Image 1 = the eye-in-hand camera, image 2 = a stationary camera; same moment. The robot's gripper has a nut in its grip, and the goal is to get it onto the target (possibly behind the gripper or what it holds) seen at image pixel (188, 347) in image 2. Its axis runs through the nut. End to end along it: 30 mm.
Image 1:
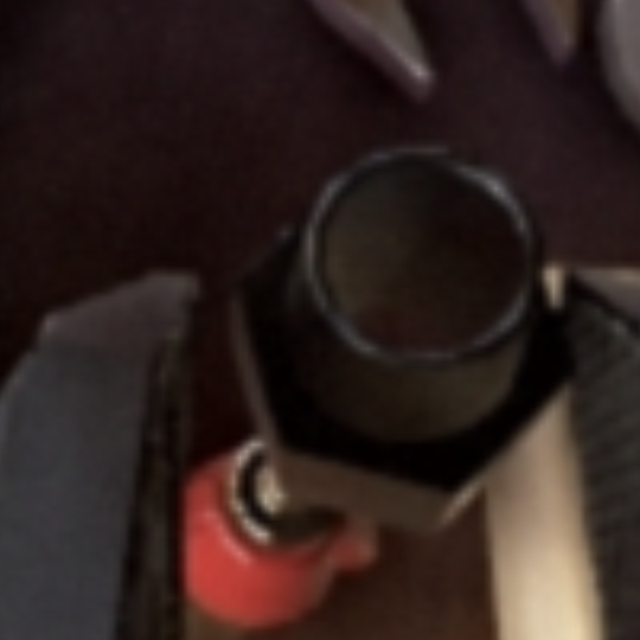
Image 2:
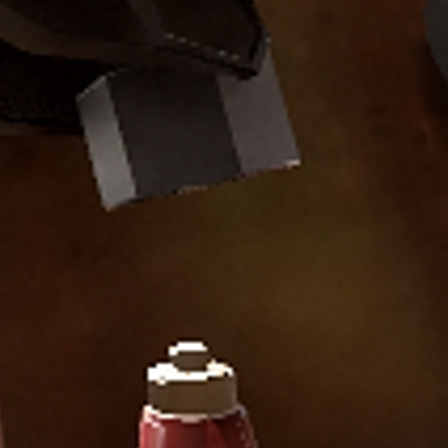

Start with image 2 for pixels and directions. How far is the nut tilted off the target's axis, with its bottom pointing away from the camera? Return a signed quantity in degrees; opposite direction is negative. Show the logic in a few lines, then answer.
If it were straight, the nut would be seen about 86° from end-on
It's seen about 91° from end-on
Its top leans 91 - 86 = 5° farther from the camera, so its bottom points closer to the camera
Final answer: -5

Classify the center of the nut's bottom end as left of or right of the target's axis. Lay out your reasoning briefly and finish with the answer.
Bottom at (199, 187), target at (188, 347)
Gap along the axis ≈ 20.9 mm
Pushed straight on, it lands at (214, 348)
Its miss has a component of 26.0 px right
Scale that way ≈ 8.03 px/mm
Offset = 26.0 / 8.03 = 3.2 mm
Final answer: right

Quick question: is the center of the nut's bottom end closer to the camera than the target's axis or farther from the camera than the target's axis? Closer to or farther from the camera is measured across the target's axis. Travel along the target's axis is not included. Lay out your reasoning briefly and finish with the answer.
Image 2: bottom at (199, 187), target at (188, 347)
Image 1: bottom at (383, 386), target at (294, 478)
Let g be the gap along the axis, d the offset away from image 2's camera, and s the offset to the right in image 2
s ≈ 3.2 mm
In image 2 it looks 20.1 mm out along the axis: 0.98 g + 0.21 d = 20.1
In image 1 it looks 1.7 mm across the axis (right is positive): -1.0 d + 0.07 s = 1.7
Solving: g = 20.8 mm, d = -1.5 mm
Final answer: closer

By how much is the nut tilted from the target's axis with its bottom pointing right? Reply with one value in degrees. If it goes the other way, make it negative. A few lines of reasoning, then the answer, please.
Bottom at (199, 187)
10 mm back along its center line: (179, 112)
If it were straight, that would be at (192, 109)
The difference has a component of 13.6 px left
At about 8.08 px/mm, that's 13.6 / 8.08 = 1.7 mm
Its top leans asin(1.7 / 10) = 10° that way, so its bottom points right
Final answer: 10
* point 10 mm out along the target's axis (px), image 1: (316, 445)
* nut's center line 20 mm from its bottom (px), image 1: (408, 306)
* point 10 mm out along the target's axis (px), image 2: (181, 271)
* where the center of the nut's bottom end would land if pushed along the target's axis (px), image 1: (326, 463)
